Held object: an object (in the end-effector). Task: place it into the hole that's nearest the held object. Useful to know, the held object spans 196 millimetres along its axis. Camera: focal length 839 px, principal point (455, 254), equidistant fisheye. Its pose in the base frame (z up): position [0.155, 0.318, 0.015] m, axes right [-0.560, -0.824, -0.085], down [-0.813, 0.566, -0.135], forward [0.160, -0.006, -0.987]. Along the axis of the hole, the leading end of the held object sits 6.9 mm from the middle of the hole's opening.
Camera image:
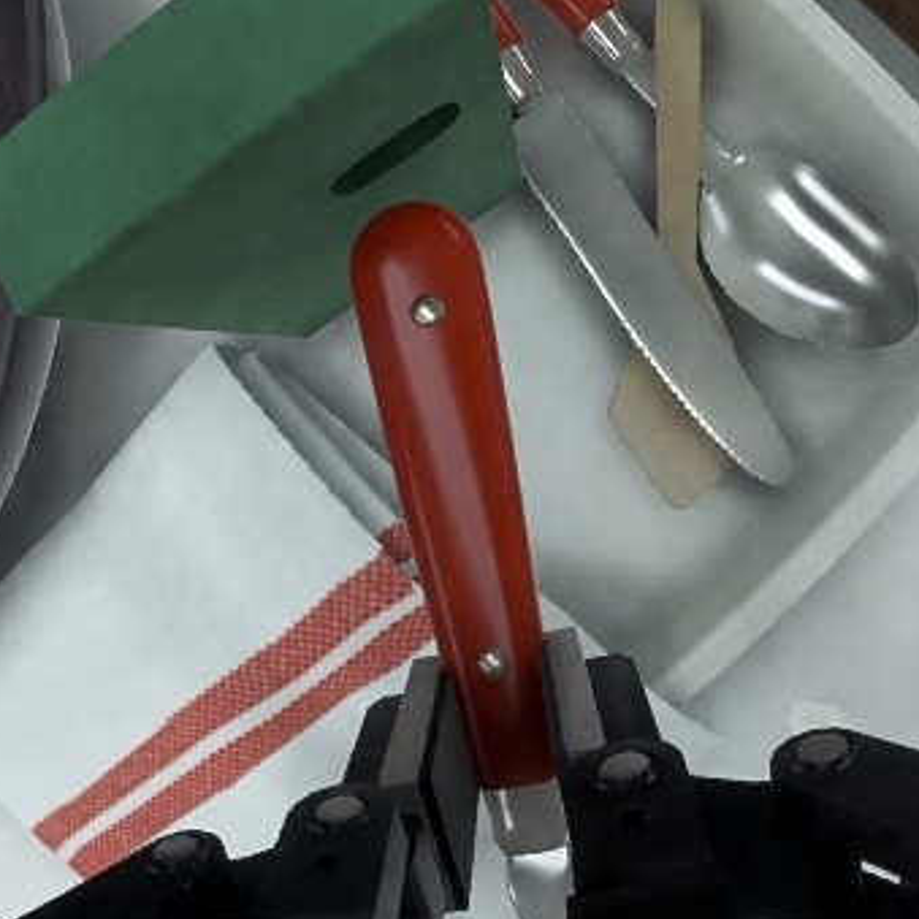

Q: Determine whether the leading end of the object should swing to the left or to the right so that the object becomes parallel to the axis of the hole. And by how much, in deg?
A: Left, 23 degrees
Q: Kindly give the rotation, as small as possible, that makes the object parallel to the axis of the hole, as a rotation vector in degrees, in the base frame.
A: [0, -2, 23]
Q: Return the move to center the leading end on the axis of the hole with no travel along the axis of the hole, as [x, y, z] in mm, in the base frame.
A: [0.0, -3.7, 1.6]
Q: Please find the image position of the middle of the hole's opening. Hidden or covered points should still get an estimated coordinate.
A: (396, 150)
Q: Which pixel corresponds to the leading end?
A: (403, 204)
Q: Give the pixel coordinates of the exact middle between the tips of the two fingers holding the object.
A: (507, 697)
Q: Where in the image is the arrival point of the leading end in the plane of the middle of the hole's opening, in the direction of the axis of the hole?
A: (378, 167)
